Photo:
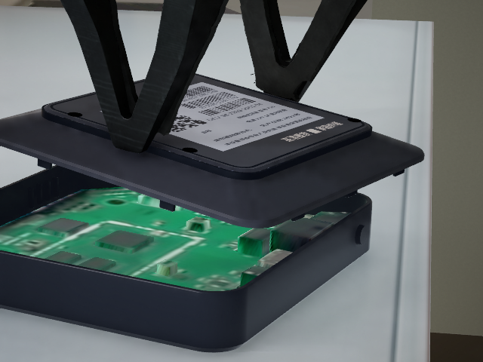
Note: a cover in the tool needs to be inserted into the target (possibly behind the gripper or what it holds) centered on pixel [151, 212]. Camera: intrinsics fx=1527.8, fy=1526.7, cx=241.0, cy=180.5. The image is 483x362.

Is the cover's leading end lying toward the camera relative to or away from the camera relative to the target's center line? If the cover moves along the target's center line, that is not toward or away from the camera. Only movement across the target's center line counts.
away

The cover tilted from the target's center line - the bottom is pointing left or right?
left

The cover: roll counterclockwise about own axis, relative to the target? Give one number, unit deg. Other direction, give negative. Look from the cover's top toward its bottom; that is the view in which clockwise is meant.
-7

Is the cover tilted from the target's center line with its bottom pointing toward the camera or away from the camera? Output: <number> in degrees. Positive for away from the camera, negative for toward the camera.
3

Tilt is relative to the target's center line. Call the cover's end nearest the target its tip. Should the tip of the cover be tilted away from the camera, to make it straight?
No

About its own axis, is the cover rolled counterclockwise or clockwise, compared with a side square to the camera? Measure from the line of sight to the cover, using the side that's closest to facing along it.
clockwise

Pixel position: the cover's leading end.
(206, 153)

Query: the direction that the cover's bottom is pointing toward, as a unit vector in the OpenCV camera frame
[-0.12, 0.94, 0.32]

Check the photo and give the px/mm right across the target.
3.2

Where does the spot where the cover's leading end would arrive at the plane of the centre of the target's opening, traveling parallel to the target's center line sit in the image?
(205, 200)

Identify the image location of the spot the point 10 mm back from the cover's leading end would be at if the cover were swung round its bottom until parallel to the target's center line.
(207, 122)

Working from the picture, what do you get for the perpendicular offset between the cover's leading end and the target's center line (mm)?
22.0
